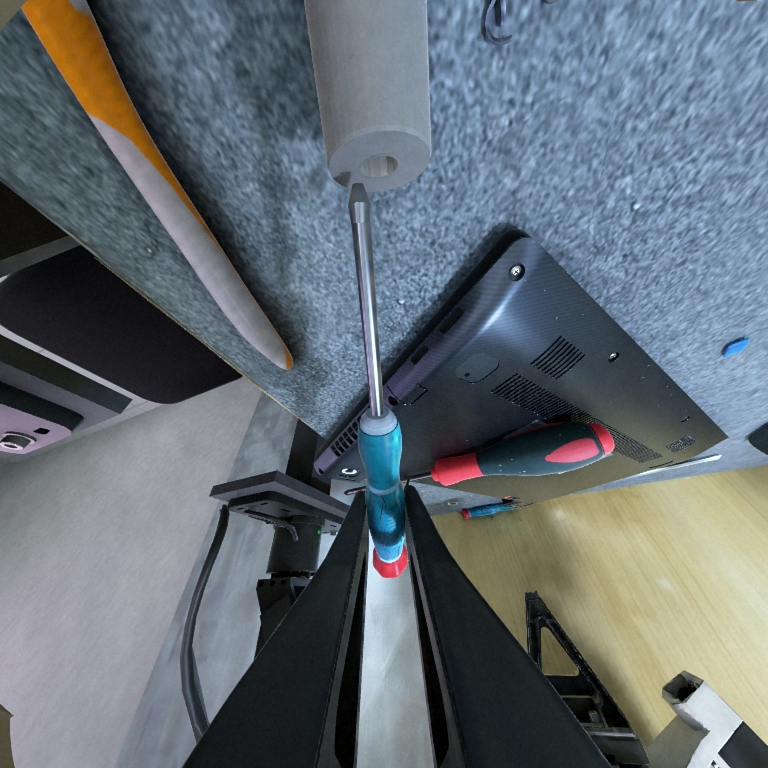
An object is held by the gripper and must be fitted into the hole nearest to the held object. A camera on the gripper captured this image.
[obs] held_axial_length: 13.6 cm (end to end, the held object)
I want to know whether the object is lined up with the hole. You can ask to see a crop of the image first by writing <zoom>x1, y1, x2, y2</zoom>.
<zoom>260, 100, 520, 360</zoom>
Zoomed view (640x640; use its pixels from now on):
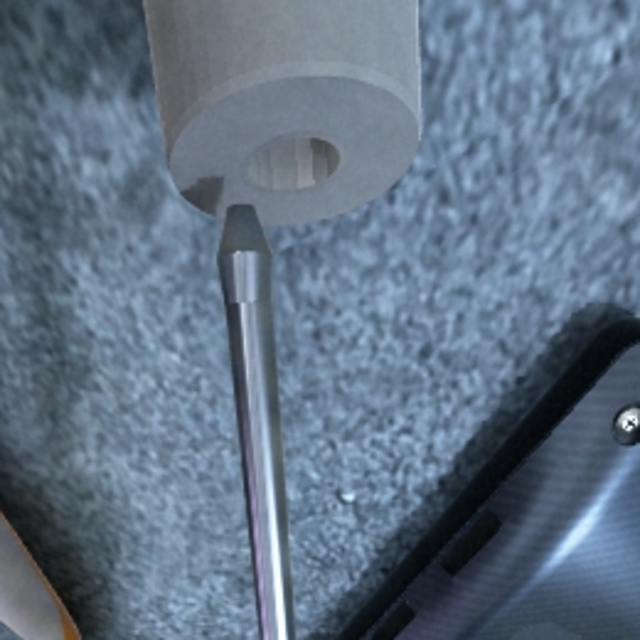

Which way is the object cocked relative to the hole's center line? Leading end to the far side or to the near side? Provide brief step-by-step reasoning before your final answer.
If it were straight, the object would be seen about 67° from end-on
It's seen about 78° from end-on
Its tail end leans 78 - 67 = 11° to the far side, so its leading end points to the near side
Final answer: near side

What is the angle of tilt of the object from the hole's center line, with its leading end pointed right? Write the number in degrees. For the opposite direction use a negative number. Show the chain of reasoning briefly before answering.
Leading end at [239, 206]
30 mm back along its center line: [278, 596]
If it were straight, that would be at [285, 611]
The difference has a component of 7.7 px left
At about 10.6 px/mm, that's 7.7 / 10.6 = 0.7 mm
Its tail end leans asin(0.7 / 30) = 1° that way, so its leading end points right
Final answer: 1

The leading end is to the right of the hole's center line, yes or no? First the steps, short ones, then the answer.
Leading end at [239, 206], hole at [294, 165]
Gap along the axis ≈ 2.9 mm
Pushed straight in, it lands at [234, 157]
Its miss has a component of 58.6 px left
Scale that way ≈ 13.6 px/mm
Offset = 58.6 / 13.6 = 4.3 mm
Final answer: no

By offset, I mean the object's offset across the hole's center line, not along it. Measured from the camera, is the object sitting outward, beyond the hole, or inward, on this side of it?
Inward

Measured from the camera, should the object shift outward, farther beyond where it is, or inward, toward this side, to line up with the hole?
Outward
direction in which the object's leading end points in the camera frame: [-0.07, -0.87, -0.49]
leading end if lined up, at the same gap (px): [298, 212]
